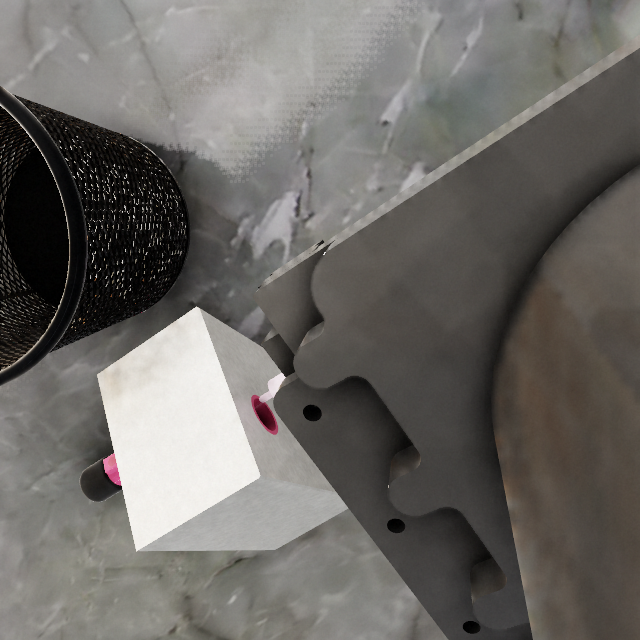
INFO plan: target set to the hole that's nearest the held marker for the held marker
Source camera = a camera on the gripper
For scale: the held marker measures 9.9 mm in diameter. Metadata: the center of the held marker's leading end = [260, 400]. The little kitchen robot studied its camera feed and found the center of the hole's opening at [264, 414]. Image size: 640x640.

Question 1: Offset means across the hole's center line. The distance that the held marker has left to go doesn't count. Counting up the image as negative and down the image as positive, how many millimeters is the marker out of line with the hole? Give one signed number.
-4.5 mm
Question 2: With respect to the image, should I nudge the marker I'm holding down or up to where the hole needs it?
down
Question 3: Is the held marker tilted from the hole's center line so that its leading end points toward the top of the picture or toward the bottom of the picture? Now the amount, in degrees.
Up, 1.2°
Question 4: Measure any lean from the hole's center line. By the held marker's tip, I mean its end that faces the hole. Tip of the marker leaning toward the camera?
No
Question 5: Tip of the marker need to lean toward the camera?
Yes
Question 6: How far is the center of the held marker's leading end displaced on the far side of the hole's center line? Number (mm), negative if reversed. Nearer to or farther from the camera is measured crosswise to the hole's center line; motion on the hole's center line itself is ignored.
-0.5
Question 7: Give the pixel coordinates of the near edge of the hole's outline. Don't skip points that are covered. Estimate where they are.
[259, 418]
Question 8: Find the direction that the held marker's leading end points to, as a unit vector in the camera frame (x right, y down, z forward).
[-0.82, 0.51, 0.27]
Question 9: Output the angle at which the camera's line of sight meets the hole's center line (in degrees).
69.8°
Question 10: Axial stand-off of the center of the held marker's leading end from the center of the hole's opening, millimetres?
1.2 mm
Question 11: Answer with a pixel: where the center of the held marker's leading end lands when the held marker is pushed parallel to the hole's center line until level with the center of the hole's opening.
[256, 402]
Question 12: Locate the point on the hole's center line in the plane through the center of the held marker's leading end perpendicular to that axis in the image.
[267, 412]
